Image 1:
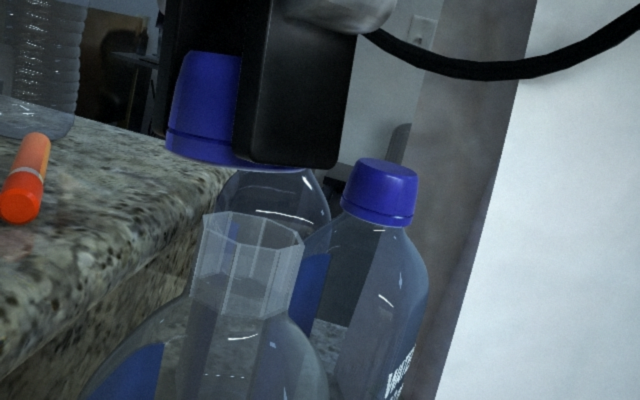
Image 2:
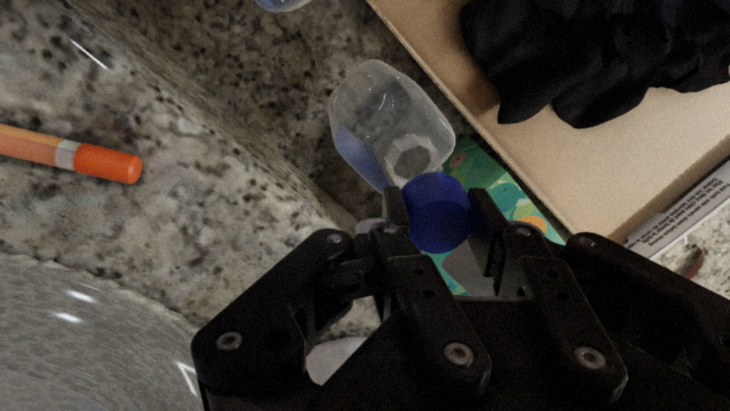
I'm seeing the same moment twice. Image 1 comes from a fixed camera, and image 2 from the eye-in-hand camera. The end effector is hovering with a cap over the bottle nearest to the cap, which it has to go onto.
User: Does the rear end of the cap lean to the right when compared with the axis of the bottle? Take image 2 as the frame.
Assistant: no
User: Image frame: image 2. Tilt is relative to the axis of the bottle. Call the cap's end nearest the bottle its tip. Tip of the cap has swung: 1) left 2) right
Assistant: 2
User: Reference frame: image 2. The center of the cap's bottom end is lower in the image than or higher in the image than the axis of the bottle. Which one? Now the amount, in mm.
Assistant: lower, 10.4 mm
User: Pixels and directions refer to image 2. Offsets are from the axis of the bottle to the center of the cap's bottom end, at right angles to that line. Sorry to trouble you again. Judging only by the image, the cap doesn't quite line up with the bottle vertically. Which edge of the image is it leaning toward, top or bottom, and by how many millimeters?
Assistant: Bottom, 10.4 mm
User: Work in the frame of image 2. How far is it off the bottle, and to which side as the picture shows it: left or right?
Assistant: 2.6 mm to the right
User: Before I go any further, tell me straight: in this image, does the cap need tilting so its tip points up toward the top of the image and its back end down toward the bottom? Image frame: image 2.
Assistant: No
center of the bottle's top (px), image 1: (253, 230)
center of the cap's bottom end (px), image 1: (238, 159)
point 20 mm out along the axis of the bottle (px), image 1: (272, 150)
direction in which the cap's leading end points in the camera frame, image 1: [-0.15, 0.97, 0.19]
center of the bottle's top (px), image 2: (416, 168)
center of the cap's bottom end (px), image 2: (430, 203)
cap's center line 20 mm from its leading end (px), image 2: (439, 225)
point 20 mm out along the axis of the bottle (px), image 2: (428, 183)
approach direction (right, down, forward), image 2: [-0.13, -0.41, 0.90]
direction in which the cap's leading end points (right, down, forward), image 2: [-0.02, -0.46, 0.89]
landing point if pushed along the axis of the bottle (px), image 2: (420, 188)
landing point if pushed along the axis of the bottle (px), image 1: (221, 234)
